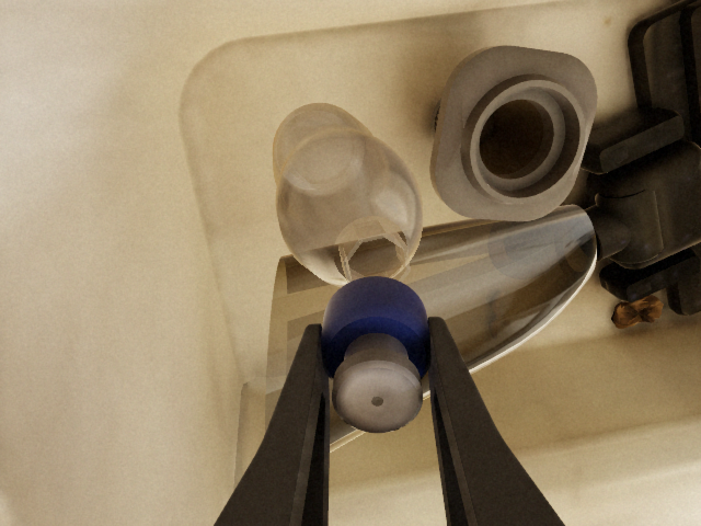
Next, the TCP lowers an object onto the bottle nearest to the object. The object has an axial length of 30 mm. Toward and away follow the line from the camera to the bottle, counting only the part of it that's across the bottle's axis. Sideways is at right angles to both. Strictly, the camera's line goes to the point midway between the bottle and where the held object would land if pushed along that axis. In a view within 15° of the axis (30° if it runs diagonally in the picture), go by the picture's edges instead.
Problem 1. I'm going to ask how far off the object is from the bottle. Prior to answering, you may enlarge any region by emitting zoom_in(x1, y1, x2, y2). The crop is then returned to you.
zoom_in(220, 190, 470, 440)
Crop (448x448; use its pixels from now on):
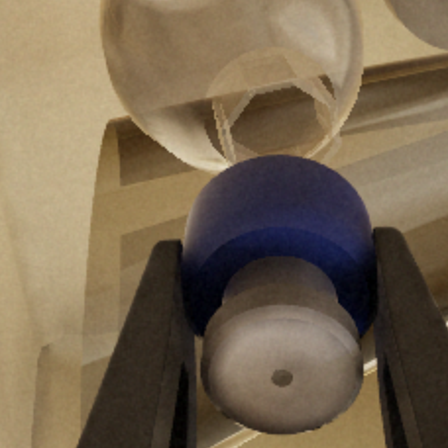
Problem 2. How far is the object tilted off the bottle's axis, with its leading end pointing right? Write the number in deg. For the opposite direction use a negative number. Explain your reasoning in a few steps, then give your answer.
Leading end at (278, 237)
30 mm back along its center line: (282, 378)
If it were straight, that would be at (331, 372)
The difference has a component of 46.9 px left
At about 8.98 px/mm, that's 46.9 / 8.98 = 5.2 mm
Its tail end leans asin(5.2 / 30) = 10° that way, so its leading end points right
So: 10
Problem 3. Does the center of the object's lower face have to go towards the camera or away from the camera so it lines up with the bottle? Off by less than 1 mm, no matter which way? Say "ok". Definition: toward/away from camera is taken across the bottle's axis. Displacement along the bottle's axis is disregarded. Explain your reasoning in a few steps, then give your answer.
Leading end at (278, 237), bottle at (282, 136)
Gap along the axis ≈ 26.1 mm
Pushed straight on, it lands at (247, 160)
Its miss has a component of 8.0 px away from the camera
Scale that way ≈ 5.28 px/mm
Offset = 8.0 / 5.28 = 1.5 mm
So: towards
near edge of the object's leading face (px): (243, 160)
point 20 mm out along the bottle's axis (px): (309, 189)
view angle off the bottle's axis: 26 deg
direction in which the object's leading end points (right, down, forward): [0.03, -0.41, 0.91]
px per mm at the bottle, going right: 5.9
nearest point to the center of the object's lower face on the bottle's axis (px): (319, 209)
